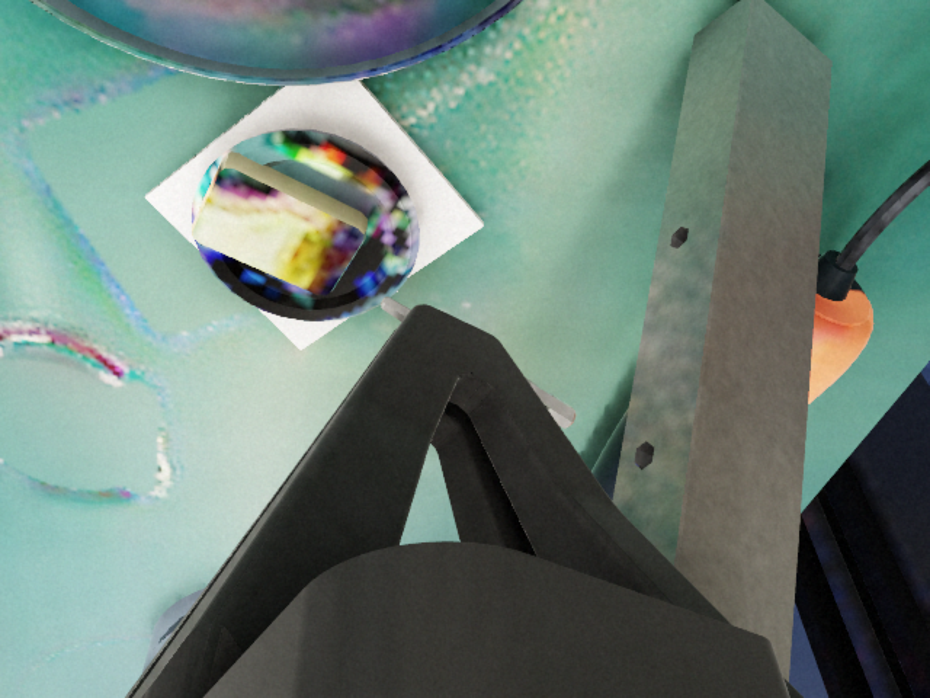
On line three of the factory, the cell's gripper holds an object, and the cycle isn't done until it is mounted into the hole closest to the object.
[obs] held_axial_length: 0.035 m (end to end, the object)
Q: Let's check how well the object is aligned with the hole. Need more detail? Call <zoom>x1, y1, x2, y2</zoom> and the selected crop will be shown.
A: <zoom>510, 360, 670, 520</zoom>
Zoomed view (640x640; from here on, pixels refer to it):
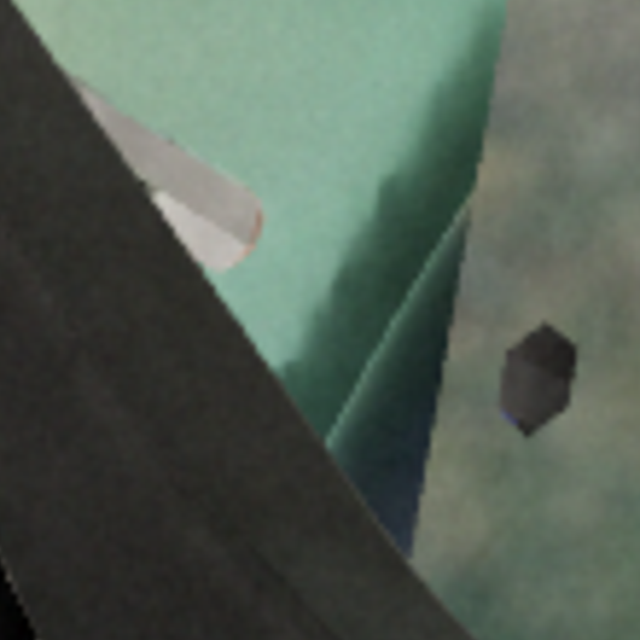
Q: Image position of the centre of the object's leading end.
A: (246, 236)
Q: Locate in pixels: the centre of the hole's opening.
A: (536, 378)
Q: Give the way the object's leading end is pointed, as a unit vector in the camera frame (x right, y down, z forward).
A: [0.81, 0.51, 0.28]
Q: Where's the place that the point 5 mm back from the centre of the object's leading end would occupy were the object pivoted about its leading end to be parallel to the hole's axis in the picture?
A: (147, 185)
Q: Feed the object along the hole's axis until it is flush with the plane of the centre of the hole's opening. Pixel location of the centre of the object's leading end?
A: (500, 367)
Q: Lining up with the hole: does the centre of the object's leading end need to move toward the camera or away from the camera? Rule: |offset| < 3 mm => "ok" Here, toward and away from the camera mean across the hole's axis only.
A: ok
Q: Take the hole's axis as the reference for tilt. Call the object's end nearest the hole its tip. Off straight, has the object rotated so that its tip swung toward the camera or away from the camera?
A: Toward the camera
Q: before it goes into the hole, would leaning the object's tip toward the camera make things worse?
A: yes
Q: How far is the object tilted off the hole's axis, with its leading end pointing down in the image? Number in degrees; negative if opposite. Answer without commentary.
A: 4
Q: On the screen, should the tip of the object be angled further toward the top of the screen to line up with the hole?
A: Yes
